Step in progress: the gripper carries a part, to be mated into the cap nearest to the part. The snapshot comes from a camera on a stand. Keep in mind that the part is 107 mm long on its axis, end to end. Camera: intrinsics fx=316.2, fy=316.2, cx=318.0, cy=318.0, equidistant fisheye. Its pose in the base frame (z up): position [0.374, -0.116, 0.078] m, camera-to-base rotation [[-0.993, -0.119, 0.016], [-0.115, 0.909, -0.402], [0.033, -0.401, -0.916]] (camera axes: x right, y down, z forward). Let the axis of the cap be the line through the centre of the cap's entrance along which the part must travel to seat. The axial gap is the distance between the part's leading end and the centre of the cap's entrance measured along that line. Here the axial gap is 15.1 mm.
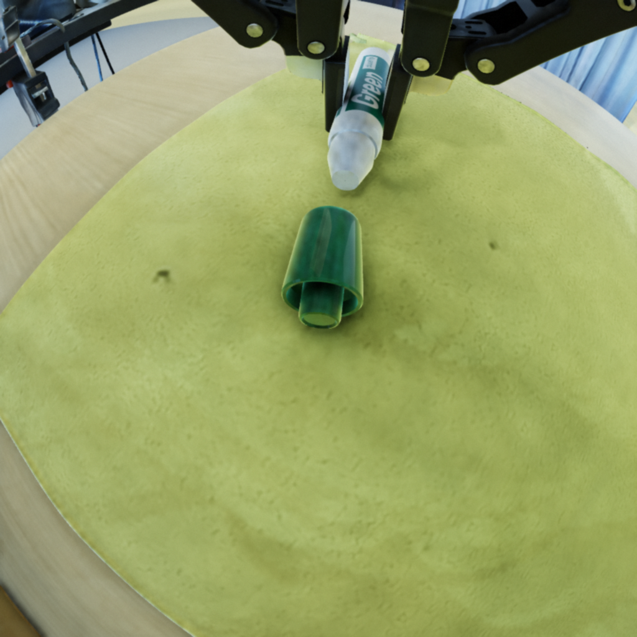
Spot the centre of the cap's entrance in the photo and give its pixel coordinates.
[331, 226]
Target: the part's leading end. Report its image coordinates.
[345, 180]
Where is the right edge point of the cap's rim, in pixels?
[358, 229]
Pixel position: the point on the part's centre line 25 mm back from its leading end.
[356, 135]
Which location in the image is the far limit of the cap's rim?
[329, 242]
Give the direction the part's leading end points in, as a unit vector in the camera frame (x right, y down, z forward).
[-0.20, 0.90, -0.39]
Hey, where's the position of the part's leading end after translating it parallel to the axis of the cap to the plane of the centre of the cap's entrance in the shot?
[341, 217]
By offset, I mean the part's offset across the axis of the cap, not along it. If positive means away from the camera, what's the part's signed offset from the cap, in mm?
-3.7 mm
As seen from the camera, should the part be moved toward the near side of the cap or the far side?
far
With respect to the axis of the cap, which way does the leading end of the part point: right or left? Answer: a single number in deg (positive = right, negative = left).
-5.2
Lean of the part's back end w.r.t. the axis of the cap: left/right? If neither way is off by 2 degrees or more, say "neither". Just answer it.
right
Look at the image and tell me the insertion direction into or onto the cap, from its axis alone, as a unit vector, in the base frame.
[0.00, 1.00, 0.01]
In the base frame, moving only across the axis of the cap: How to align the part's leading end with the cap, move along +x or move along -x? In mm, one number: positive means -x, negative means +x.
-2.5
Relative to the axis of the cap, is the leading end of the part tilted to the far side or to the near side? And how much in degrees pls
far side, 1.1 degrees
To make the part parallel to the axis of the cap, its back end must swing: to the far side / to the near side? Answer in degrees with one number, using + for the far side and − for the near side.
1.1
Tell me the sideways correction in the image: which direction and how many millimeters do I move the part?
Left, 2.5 mm
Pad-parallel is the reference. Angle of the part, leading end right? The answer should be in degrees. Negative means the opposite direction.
-0.1
